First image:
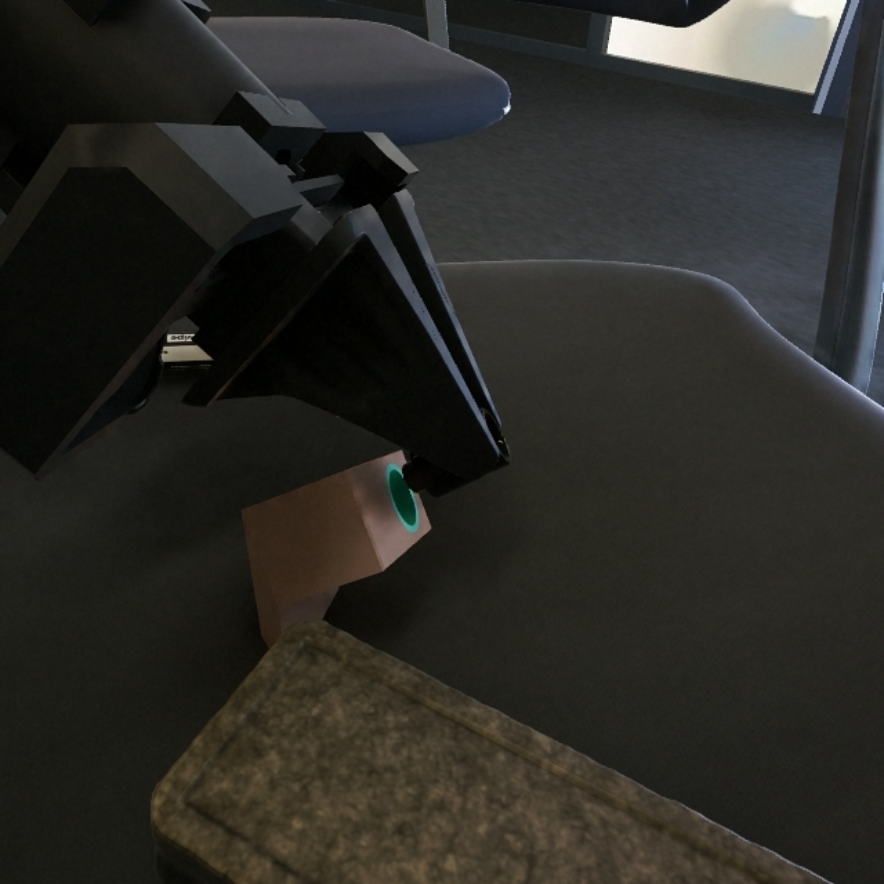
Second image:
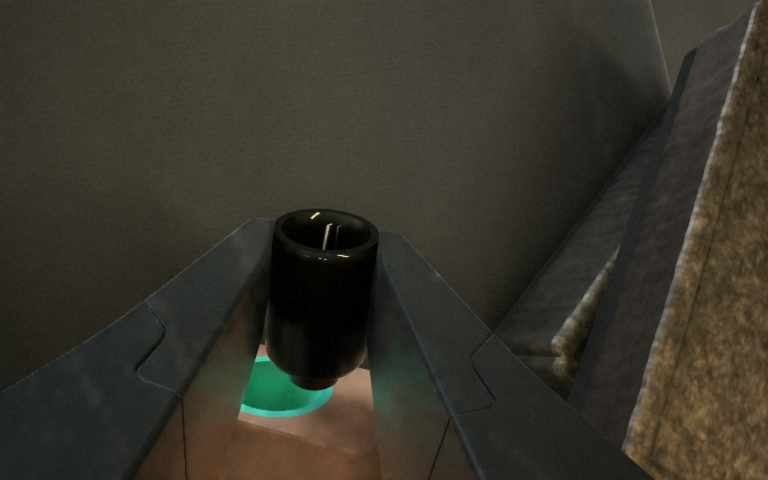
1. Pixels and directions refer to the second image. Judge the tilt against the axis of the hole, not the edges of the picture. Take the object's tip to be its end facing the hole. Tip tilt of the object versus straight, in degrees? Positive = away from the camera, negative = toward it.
+6°

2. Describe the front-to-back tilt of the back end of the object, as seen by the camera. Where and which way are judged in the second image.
Leaning toward the camera

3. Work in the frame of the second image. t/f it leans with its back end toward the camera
true

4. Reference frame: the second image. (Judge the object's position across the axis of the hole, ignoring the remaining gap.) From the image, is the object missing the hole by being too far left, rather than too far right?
No

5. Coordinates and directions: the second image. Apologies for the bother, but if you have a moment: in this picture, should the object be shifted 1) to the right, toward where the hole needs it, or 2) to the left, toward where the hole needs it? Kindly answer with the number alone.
2

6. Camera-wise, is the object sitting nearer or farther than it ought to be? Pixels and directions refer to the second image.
nearer

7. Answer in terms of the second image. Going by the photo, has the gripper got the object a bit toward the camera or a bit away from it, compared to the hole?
A bit toward the camera, 7 mm.

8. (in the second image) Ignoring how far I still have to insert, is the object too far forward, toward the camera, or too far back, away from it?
It's too far forward.
